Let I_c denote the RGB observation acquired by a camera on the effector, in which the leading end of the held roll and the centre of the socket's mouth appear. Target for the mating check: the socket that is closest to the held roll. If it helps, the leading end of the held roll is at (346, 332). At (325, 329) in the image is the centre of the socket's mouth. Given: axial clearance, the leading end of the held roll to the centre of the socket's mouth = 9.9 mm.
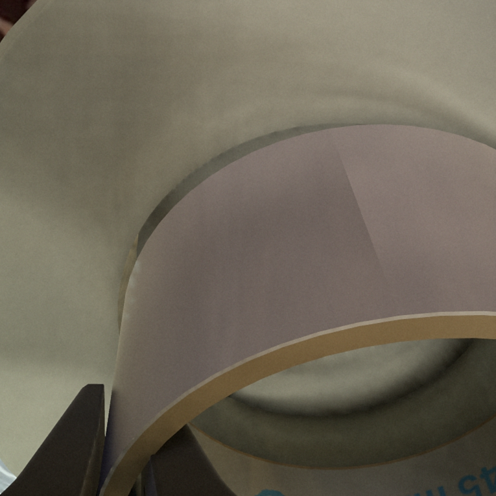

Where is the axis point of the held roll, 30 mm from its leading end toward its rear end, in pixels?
(381, 464)
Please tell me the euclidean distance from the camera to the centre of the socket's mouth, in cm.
14.6 cm
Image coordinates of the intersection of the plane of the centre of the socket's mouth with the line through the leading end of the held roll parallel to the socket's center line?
(340, 305)
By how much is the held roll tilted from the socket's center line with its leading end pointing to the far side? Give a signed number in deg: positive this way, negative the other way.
-10
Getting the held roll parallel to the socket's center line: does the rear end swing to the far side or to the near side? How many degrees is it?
near side, 10°
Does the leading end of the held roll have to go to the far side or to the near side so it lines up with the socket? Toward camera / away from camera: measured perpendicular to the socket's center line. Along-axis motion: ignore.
far side
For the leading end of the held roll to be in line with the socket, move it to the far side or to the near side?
far side
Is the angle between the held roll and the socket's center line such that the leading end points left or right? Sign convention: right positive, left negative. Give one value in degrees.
-2
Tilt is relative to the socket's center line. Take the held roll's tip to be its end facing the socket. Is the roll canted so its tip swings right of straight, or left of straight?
Left
